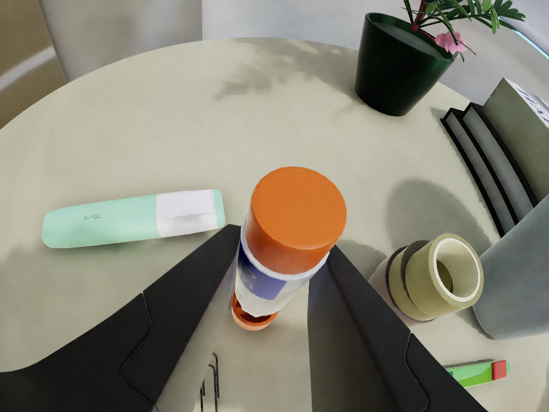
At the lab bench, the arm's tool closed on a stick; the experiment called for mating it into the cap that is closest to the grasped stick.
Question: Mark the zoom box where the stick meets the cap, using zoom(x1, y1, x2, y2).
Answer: zoom(210, 260, 330, 380)
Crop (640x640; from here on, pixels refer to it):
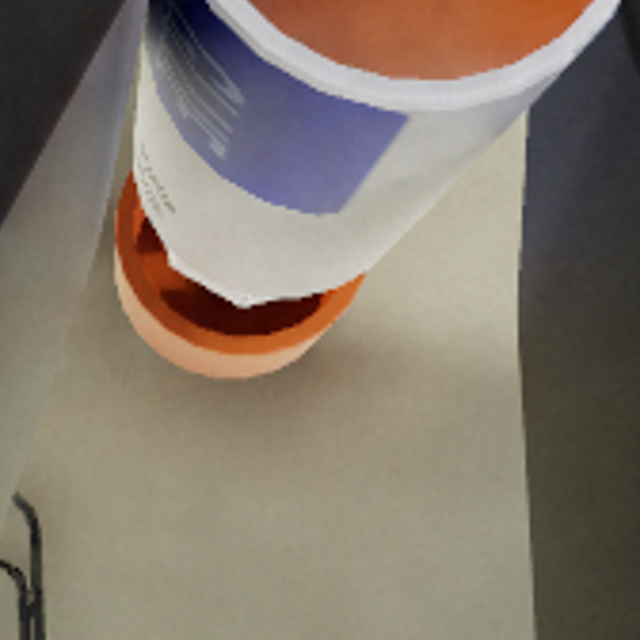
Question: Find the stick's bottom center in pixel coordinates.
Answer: [254, 206]
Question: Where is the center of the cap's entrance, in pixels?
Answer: [244, 229]
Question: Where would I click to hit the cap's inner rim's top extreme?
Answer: [246, 124]
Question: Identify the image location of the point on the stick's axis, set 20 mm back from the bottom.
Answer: [283, 146]
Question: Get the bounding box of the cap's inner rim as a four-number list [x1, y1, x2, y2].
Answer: [133, 125, 354, 337]
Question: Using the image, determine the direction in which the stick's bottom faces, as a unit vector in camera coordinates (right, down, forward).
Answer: [-0.15, 0.52, 0.84]
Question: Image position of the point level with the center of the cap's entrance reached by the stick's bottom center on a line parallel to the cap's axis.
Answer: [251, 213]
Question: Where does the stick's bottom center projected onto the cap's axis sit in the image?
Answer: [246, 223]
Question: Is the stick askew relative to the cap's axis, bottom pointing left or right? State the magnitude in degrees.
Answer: 1° left
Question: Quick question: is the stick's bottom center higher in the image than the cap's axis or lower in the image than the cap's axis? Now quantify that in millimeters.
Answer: 1.5 mm higher
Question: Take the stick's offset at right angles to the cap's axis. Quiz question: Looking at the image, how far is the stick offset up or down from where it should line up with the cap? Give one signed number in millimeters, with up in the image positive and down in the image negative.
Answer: +1.5 mm
